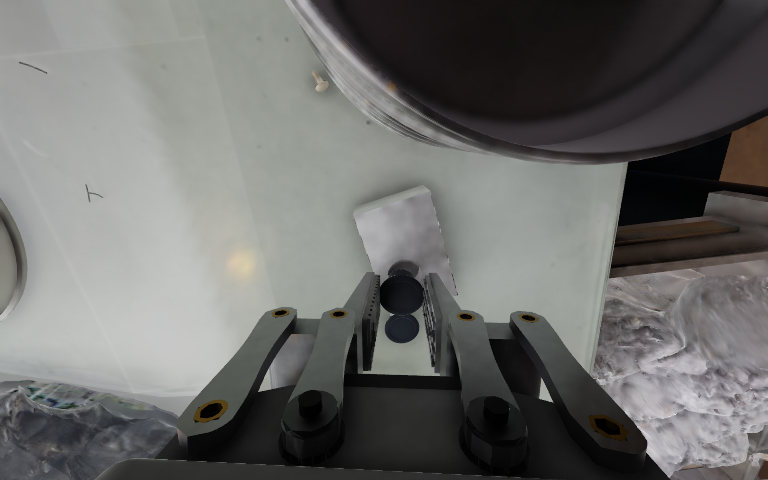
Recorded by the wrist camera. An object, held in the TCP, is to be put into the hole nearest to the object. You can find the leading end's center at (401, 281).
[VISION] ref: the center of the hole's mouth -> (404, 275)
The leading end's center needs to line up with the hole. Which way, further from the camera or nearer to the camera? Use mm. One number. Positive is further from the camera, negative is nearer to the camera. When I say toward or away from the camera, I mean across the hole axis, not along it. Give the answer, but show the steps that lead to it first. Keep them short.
Leading end at (401, 281), hole at (404, 275)
Gap along the axis ≈ 11.4 mm
Pushed straight in, it lands at (399, 272)
Its miss has a component of 4.0 px nearer to the camera
Scale that way ≈ 1.43 px/mm
Offset = 4.0 / 1.43 = 2.8 mm
Final answer: 2.8
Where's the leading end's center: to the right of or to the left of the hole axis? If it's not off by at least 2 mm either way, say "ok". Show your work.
Leading end at (401, 281), hole at (404, 275)
Gap along the axis ≈ 11.4 mm
Pushed straight in, it lands at (399, 272)
Its miss has a component of 4.7 px to the left
Scale that way ≈ 1.59 px/mm
Offset = 4.7 / 1.59 = 3.0 mm
Final answer: Left
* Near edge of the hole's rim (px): (400, 260)
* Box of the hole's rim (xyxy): [387, 259, 421, 290]
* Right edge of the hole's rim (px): (421, 271)
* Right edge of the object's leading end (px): (414, 278)
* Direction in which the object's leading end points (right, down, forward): [0.05, -0.36, 0.93]
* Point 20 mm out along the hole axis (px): (409, 291)
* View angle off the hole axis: 27°
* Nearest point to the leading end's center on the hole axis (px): (407, 283)
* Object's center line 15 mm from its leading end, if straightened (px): (404, 293)
